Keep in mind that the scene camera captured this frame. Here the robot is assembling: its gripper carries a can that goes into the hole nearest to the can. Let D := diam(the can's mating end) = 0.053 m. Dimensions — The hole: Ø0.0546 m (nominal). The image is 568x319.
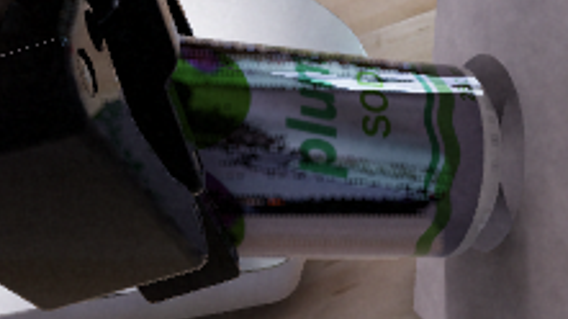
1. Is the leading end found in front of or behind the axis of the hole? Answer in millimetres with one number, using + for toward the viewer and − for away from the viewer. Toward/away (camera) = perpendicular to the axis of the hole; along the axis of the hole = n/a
-2.6

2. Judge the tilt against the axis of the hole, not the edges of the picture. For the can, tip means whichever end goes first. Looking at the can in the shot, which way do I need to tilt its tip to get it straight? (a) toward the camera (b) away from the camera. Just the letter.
a

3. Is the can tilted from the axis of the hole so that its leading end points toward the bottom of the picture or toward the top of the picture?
down
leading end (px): (464, 161)
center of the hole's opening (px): (479, 151)
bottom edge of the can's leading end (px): (460, 244)
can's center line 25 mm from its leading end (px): (381, 157)
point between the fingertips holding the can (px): (190, 189)
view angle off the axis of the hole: 65°
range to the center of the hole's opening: 23.5 cm
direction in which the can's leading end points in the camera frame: [0.89, 0.07, 0.44]
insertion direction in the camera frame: [0.91, 0.02, 0.40]
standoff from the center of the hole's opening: 3.3 mm
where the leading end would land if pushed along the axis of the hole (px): (475, 161)
